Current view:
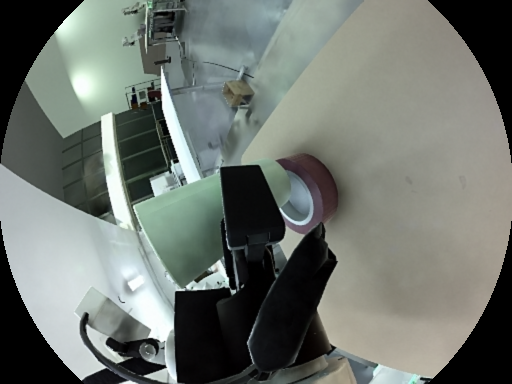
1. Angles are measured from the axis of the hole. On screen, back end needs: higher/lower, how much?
Higher, 6°
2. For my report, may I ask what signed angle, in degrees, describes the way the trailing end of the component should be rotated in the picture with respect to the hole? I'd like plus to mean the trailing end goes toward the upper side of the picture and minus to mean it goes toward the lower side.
+6°
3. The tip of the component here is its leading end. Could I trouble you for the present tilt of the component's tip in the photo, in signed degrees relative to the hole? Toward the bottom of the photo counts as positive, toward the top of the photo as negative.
-6°
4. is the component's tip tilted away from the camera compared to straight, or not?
yes
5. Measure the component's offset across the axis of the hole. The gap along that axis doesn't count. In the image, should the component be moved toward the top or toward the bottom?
Bottom
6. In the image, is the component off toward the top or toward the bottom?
Top
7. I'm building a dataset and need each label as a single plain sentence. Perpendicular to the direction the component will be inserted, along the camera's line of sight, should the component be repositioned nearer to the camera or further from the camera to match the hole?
It should be repositioned further from the camera.
